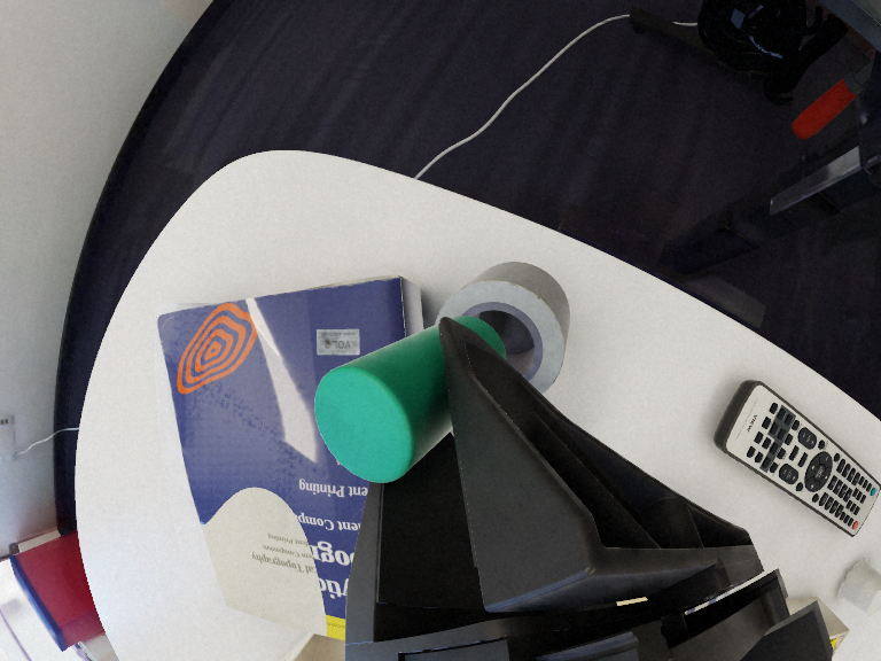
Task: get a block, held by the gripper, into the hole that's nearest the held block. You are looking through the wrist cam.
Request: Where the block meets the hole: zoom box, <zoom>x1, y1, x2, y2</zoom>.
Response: <zoom>320, 210, 600, 490</zoom>
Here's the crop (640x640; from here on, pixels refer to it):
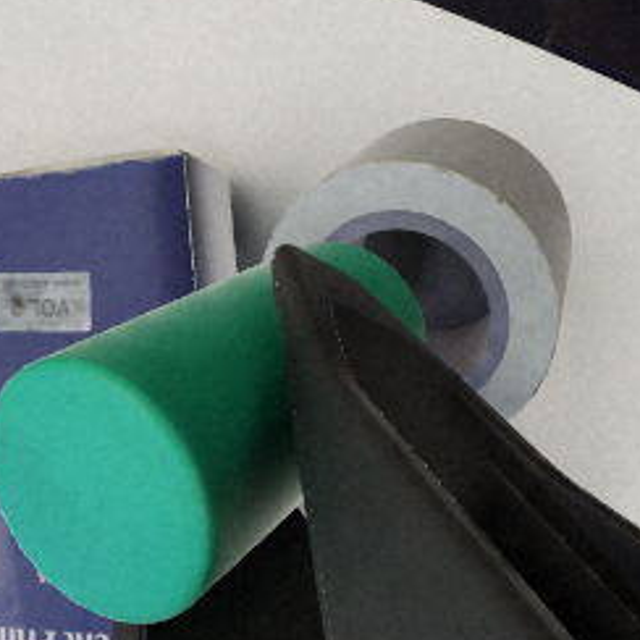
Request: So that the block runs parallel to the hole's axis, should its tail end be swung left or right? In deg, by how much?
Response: 7 degrees right
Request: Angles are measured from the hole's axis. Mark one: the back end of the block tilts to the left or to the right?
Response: left
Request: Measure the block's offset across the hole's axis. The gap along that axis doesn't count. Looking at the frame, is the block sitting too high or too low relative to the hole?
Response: Too high
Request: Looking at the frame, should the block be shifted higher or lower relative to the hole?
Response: Lower
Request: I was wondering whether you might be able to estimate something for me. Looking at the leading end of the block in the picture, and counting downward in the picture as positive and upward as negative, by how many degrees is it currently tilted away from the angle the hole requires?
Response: +6°
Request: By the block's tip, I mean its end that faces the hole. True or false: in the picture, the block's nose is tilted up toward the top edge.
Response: False
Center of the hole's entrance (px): (402,315)
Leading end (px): (339,333)
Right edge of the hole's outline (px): (491,328)
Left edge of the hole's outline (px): (317,303)
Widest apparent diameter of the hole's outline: 178 px
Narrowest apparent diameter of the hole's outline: 160 px
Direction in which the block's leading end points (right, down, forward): [0.47, -0.21, 0.86]
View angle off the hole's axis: 26 degrees
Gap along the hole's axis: 17.8 mm
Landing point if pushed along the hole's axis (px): (369,292)
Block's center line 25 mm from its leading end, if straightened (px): (281,408)
